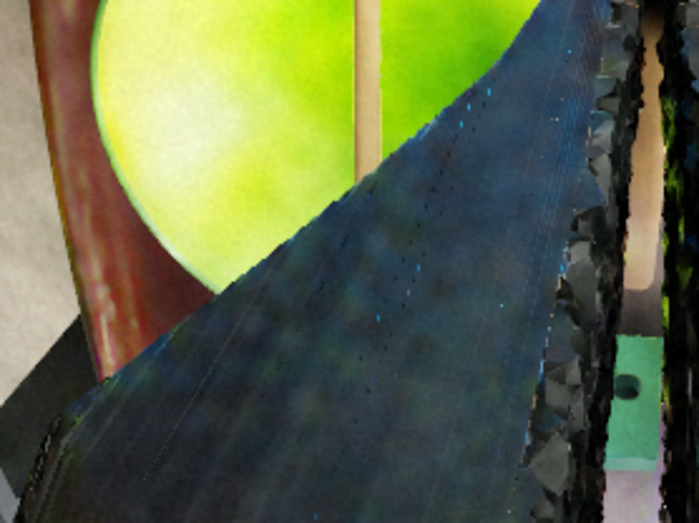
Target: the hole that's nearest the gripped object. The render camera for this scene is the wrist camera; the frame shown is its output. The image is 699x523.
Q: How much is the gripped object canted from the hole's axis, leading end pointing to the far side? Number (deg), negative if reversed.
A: 8

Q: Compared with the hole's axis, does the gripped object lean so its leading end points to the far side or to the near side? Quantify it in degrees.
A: far side, 8°

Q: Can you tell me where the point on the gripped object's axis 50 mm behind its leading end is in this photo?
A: (643, 178)

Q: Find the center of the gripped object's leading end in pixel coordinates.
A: (636, 275)

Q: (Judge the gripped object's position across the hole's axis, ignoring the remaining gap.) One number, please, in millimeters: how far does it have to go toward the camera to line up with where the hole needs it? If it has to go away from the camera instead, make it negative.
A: -3 mm

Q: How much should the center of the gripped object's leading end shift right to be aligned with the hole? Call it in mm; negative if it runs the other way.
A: 1

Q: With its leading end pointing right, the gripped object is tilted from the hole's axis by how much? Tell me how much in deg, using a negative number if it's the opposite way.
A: 1

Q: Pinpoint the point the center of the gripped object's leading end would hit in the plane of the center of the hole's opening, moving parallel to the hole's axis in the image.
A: (622, 396)

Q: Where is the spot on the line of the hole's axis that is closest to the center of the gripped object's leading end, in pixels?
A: (642, 262)

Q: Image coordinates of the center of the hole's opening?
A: (626, 386)

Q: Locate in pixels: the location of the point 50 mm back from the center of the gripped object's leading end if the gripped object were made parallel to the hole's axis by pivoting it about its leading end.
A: (651, 139)
